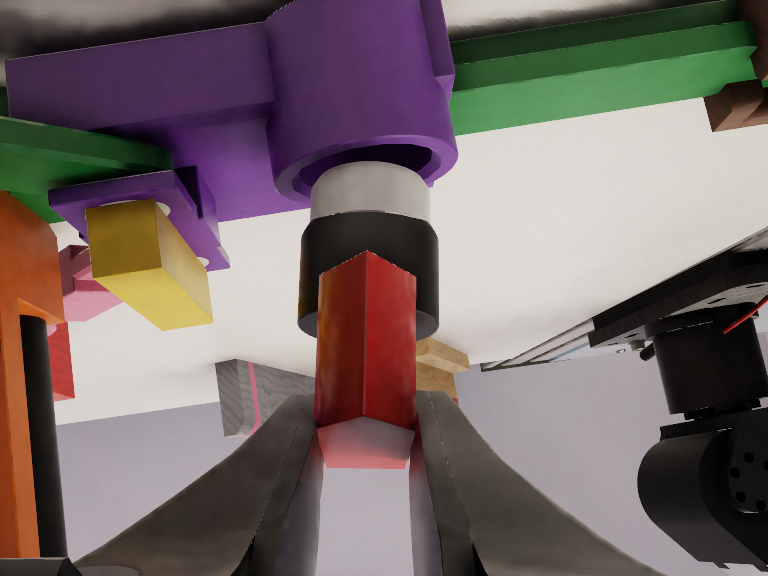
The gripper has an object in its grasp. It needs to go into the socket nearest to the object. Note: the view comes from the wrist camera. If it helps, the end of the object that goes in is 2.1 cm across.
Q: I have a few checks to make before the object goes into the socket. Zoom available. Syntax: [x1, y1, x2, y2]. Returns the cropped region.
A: [120, 106, 590, 576]
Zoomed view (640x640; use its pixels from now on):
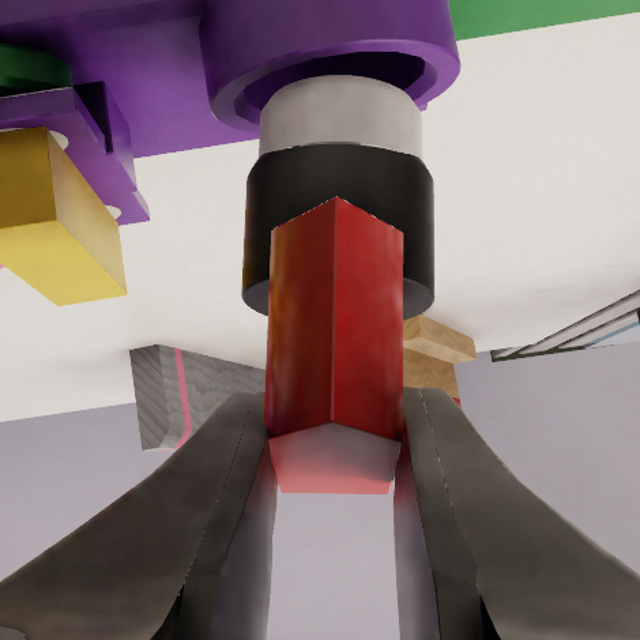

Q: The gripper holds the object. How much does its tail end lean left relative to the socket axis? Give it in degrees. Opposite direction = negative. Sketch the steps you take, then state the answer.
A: Leading end at (341, 107)
30 mm back along its center line: (337, 329)
If it were straight, that would be at (381, 332)
The difference has a component of 42.1 px left
At about 8.1 px/mm, that's 42.1 / 8.1 = 5.2 mm
Its tail end leans asin(5.2 / 30) = 10° that way, so its leading end points right
Final answer: 10

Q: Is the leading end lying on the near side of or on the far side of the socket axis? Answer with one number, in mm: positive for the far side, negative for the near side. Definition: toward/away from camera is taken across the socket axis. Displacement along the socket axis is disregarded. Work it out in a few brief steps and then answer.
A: Leading end at (341, 107), socket at (336, 92)
Gap along the axis ≈ 3.6 mm
Pushed straight in, it lands at (337, 80)
Its miss has a component of 11.2 px to the near side
Scale that way ≈ 2.53 px/mm
Offset = 11.2 / 2.53 = 4.4 mm
Final answer: -4.4

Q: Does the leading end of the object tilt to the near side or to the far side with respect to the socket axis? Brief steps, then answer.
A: If it were straight, the object would be seen about 72° from end-on
It's seen about 64° from end-on
Its tail end leans 72 - 64 = 8° to the near side, so its leading end points to the far side
Final answer: far side

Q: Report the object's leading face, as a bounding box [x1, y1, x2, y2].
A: [263, 70, 419, 139]

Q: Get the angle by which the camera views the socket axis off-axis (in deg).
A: 71 degrees

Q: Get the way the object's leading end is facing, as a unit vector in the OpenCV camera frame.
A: [0.01, -0.94, 0.33]

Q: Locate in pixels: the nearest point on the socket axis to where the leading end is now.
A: (340, 117)
